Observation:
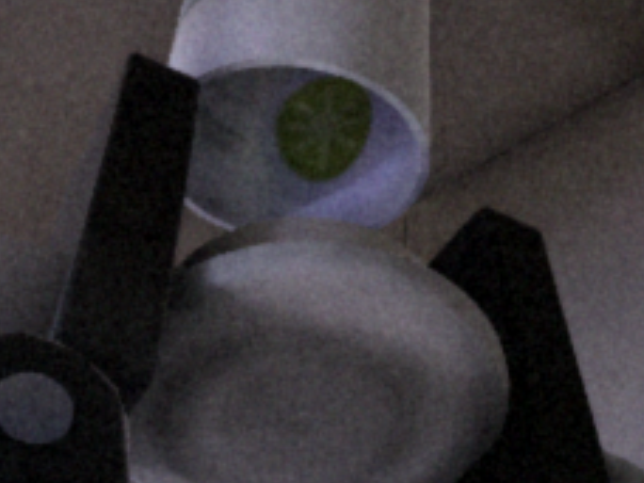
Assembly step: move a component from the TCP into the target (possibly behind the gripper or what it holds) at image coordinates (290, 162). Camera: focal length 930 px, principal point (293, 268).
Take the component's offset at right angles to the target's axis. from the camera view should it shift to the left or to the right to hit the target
to the left

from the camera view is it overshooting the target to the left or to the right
to the right

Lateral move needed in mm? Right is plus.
-3 mm

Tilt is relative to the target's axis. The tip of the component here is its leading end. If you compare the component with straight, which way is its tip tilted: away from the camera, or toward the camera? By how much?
Away from the camera, 16 degrees

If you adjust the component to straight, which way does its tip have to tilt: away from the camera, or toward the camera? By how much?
Toward the camera, 16 degrees

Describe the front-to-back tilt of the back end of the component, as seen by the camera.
Leaning toward the camera

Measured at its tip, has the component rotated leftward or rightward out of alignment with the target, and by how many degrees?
Leftward, 5°

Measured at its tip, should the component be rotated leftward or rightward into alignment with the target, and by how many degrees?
Rightward, 5°
